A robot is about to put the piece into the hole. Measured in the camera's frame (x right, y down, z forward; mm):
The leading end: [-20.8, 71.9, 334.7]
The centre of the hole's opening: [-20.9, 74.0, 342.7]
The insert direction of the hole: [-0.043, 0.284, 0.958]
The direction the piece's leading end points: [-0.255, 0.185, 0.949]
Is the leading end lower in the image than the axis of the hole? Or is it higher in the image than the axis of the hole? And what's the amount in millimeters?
0 mm

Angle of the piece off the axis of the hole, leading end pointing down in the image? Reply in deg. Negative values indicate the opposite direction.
-5

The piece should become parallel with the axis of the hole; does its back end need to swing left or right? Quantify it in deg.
left, 12°

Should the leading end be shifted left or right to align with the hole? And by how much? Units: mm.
0 mm
